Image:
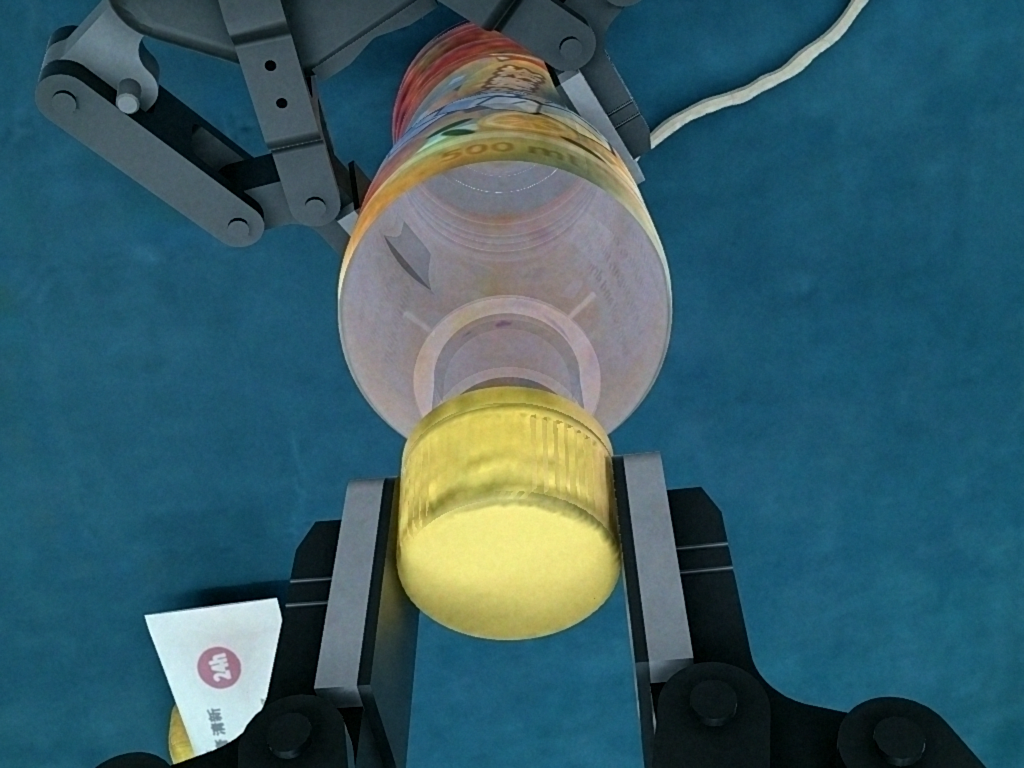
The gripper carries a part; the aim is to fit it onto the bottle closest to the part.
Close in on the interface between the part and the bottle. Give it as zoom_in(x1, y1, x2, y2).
zoom_in(220, 160, 700, 640)
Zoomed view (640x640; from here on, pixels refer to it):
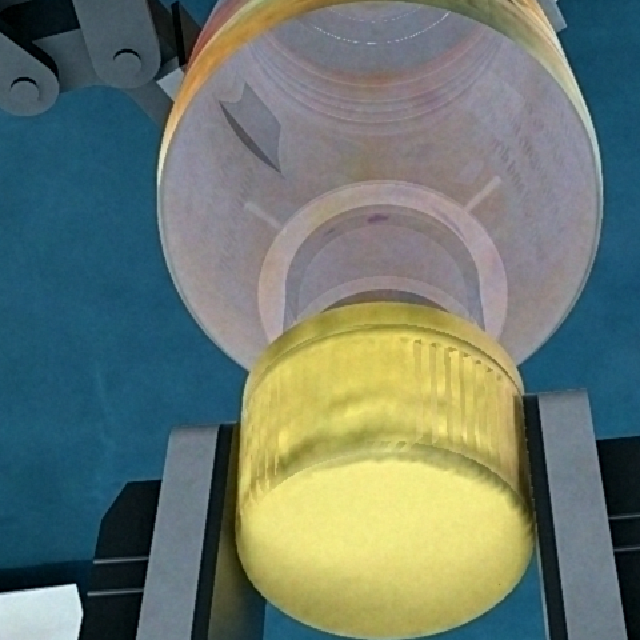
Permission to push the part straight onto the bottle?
Not yet. Swing the part's rear end 14° nearer to the camera, pivoting on its leading end. Move the part 4.5 mm further from the camera. Then guide it straight on.
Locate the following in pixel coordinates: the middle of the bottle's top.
(384, 372)
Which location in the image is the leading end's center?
(384, 409)
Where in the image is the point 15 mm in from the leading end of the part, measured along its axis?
(385, 512)
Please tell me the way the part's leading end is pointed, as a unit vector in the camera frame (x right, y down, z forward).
[-0.01, -0.64, 0.76]
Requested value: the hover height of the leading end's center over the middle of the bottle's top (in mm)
16.7 mm
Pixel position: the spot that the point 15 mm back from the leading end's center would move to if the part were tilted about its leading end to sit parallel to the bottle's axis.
(384, 484)
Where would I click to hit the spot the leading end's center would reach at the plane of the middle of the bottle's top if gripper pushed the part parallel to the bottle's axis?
(383, 338)
